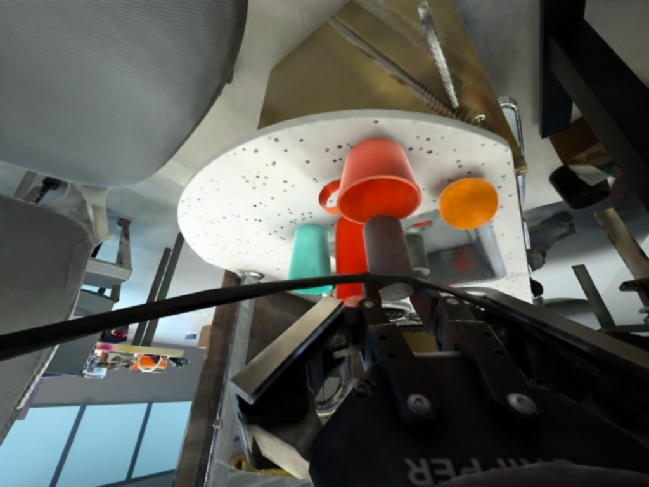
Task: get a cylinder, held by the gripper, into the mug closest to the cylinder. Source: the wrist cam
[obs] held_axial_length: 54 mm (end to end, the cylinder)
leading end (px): (381, 224)
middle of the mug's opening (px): (377, 204)
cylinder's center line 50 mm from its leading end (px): (393, 286)
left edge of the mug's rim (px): (339, 208)
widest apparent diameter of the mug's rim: 79 px
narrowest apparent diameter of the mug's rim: 45 px
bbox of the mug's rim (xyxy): [339, 177, 418, 224]
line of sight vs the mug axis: 54°
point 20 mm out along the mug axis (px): (379, 228)
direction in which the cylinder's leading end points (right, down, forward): [-0.02, -0.79, 0.61]
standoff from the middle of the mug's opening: 9.6 mm
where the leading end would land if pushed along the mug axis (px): (380, 213)
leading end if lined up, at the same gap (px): (378, 215)
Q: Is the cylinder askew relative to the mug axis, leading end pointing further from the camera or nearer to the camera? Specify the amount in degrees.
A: further, 9°
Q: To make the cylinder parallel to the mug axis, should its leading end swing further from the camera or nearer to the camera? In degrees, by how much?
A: nearer, 9°
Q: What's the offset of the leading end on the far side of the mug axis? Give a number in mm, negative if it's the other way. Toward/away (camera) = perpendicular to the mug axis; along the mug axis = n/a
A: +12.4
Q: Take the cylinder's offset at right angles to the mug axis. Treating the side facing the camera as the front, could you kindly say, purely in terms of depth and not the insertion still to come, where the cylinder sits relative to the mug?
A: Behind it
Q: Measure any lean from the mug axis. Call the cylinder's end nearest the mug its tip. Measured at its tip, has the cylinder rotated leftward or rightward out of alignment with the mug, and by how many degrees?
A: Leftward, 5°
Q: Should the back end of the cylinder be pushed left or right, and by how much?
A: Left, 5°
